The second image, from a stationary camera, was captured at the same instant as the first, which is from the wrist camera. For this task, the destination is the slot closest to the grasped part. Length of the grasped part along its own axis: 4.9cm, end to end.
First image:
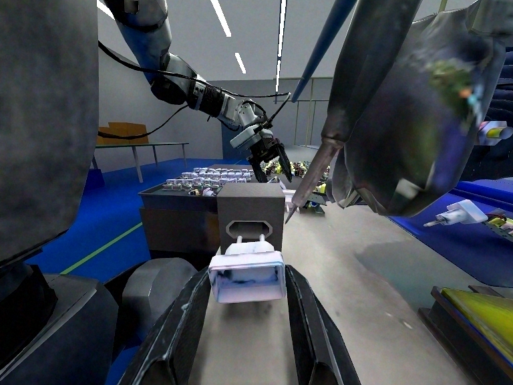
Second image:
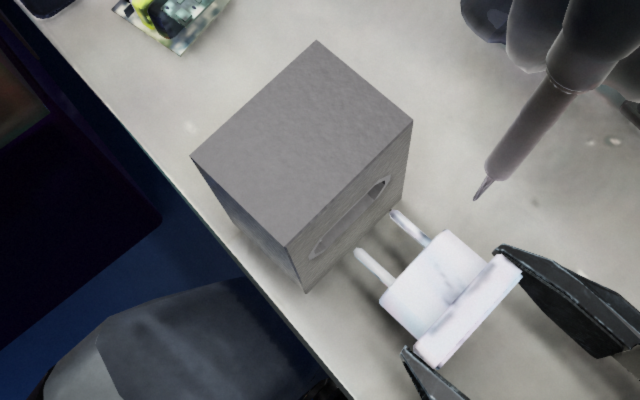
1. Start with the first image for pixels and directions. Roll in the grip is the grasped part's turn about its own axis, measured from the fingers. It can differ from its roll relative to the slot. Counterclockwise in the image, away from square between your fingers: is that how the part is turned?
Yes

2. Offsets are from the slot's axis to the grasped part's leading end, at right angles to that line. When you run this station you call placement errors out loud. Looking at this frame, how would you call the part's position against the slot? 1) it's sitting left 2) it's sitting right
2

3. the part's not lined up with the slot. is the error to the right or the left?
to the right

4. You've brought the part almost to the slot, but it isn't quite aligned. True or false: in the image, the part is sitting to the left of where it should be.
False
